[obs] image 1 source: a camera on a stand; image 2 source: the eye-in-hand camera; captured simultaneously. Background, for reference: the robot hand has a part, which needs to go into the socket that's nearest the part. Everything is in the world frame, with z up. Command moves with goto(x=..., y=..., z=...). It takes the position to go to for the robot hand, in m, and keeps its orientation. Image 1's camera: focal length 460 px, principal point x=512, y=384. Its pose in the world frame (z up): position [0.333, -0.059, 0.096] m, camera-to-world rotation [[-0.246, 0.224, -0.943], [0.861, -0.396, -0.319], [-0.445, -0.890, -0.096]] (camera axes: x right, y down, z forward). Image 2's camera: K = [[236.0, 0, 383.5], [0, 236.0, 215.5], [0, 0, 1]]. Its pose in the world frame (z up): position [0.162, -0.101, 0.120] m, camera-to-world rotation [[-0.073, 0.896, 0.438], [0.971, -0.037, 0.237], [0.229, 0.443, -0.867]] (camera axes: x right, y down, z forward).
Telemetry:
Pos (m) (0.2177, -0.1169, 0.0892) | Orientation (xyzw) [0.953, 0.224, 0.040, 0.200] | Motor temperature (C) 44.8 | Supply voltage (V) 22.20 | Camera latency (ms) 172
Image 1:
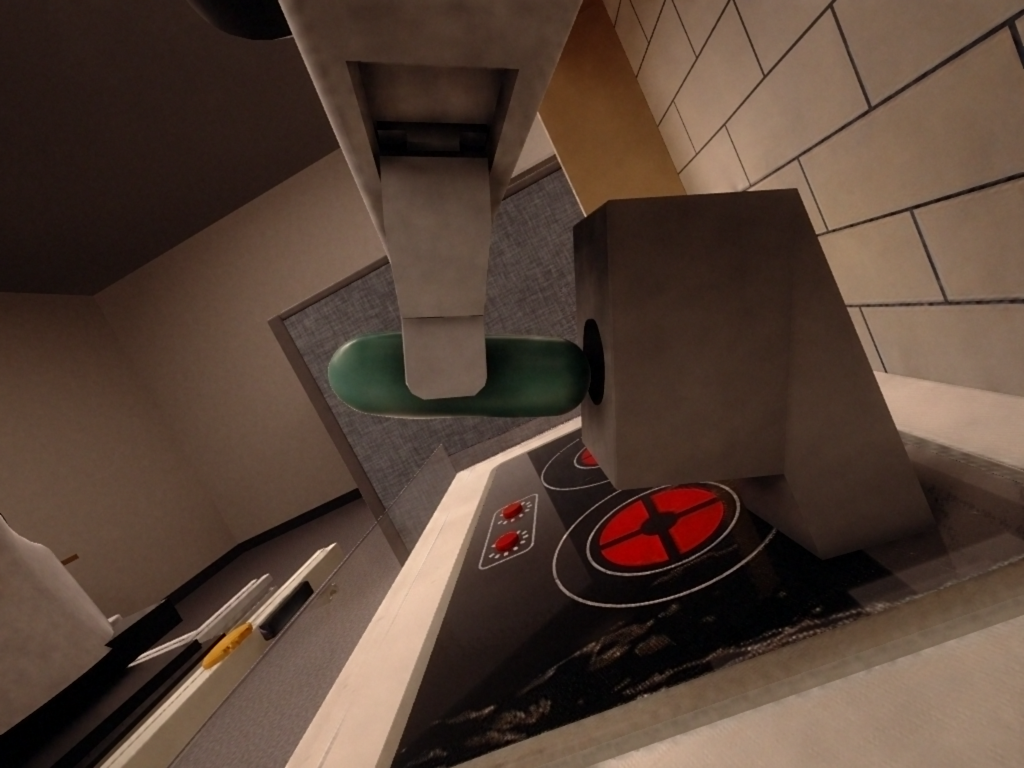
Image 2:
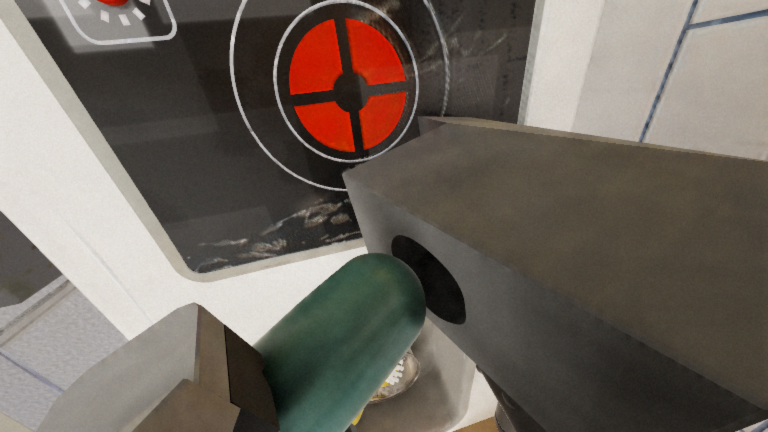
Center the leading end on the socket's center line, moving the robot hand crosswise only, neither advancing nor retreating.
goto(x=0.2189, y=-0.1147, z=0.0934)
